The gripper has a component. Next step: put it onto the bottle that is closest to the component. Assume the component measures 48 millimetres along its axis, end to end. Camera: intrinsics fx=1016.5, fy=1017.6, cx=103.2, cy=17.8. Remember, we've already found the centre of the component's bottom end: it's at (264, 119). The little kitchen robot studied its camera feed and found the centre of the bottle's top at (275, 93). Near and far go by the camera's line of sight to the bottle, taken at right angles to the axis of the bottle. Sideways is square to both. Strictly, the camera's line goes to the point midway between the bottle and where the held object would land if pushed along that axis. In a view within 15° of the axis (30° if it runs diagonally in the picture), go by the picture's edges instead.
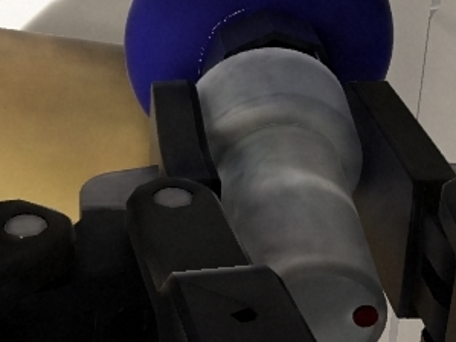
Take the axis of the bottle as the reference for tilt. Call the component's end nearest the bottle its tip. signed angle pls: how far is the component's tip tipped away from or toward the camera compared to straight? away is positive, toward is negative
-8°
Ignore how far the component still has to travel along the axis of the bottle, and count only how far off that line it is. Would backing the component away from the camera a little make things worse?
Yes
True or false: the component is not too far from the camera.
False
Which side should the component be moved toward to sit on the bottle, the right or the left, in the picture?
right
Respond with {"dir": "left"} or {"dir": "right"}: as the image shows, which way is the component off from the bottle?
{"dir": "left"}
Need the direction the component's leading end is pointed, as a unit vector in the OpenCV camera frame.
[-0.03, -0.45, 0.89]
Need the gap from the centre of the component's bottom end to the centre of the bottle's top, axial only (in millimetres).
2.2
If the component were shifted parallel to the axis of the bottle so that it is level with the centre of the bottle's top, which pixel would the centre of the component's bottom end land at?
(262, 113)
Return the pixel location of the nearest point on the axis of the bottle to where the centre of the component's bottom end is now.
(277, 99)
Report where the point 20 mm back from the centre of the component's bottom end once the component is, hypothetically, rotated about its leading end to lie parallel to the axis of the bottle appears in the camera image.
(284, 174)
